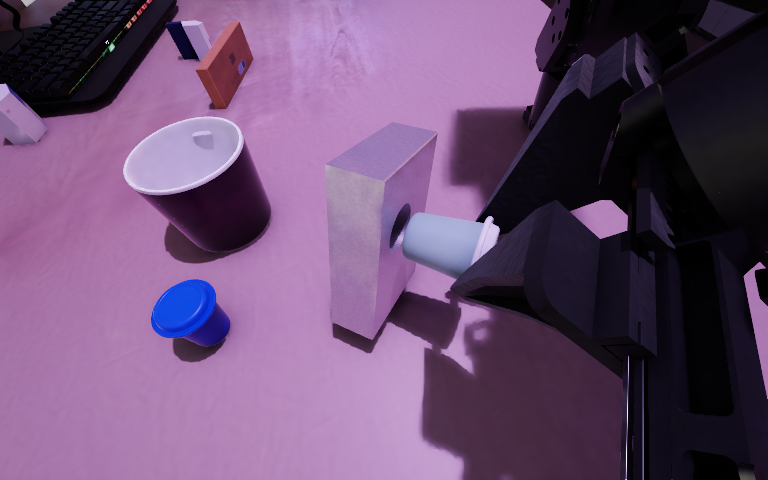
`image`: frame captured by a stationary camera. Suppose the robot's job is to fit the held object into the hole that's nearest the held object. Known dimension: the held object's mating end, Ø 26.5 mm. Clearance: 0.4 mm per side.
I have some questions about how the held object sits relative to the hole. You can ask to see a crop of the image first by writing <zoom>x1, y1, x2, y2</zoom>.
<zoom>320, 150, 490, 320</zoom>
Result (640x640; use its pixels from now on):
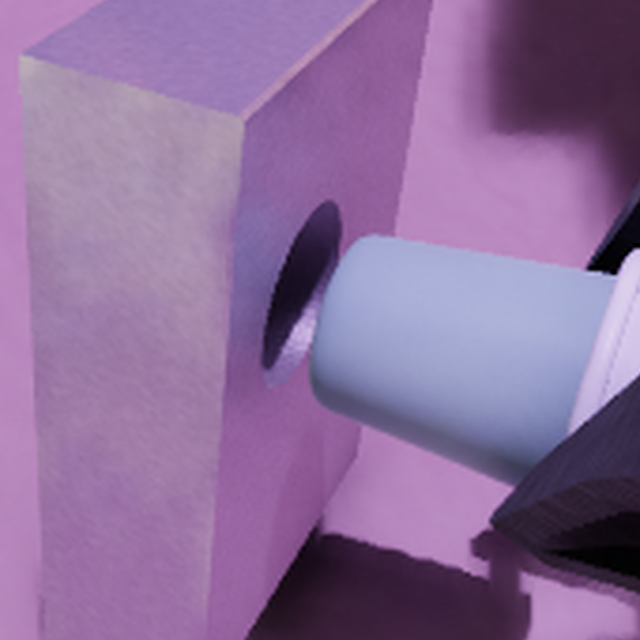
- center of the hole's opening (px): (303, 295)
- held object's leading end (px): (339, 318)
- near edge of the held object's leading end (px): (315, 311)
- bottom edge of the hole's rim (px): (272, 387)
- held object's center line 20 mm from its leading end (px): (479, 359)
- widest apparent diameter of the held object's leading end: 177 px
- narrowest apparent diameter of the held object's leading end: 47 px
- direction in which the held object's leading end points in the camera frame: [-0.90, -0.28, 0.33]
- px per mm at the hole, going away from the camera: 2.0
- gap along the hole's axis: 6.3 mm
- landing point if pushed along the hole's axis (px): (298, 305)
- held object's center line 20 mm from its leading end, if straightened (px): (478, 364)
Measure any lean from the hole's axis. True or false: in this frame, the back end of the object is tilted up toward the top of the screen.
True
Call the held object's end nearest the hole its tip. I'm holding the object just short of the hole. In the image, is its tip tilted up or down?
Down
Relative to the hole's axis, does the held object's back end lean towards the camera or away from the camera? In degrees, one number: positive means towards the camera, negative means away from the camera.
1.4
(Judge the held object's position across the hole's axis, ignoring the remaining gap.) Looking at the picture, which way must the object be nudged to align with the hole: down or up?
Up
